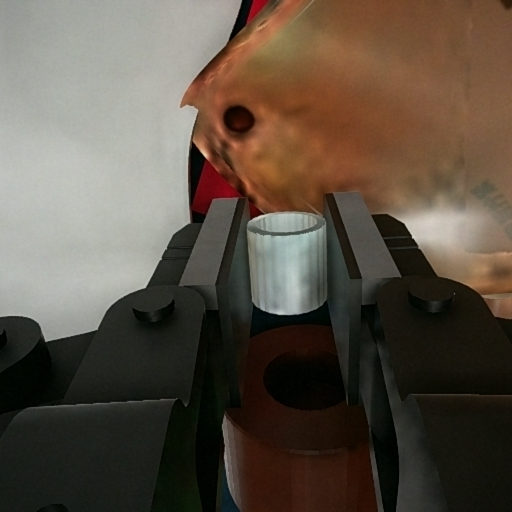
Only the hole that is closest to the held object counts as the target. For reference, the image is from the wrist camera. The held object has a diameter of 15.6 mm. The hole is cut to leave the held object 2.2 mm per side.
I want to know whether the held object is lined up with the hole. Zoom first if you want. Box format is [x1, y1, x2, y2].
[180, 180, 440, 440]
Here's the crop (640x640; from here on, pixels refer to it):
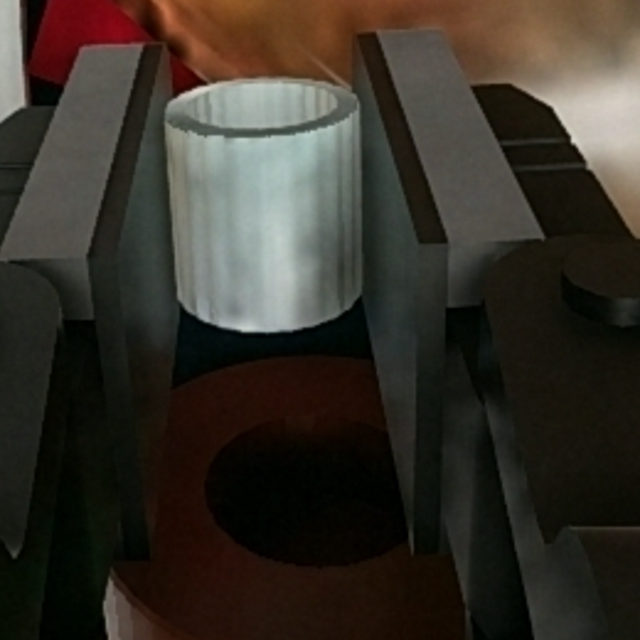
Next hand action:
Tilt the held object's back end 5° nearer to the camera, pivoting on its leading end. Move the held object 4 mm to the right and 2 mm nearer to the camera. Then slide it straight in.
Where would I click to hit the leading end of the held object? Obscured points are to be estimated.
(269, 292)
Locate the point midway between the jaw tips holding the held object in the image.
(265, 182)
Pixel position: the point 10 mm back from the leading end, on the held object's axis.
(264, 181)
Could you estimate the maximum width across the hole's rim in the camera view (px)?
226
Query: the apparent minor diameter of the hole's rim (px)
152
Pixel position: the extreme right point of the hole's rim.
(430, 484)
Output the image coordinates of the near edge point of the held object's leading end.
(268, 337)
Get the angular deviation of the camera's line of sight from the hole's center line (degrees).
49
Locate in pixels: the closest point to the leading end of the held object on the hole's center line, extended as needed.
(314, 303)
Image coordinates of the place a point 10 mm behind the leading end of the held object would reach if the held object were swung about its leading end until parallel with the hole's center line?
(265, 185)
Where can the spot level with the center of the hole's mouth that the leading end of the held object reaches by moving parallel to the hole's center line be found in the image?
(274, 470)
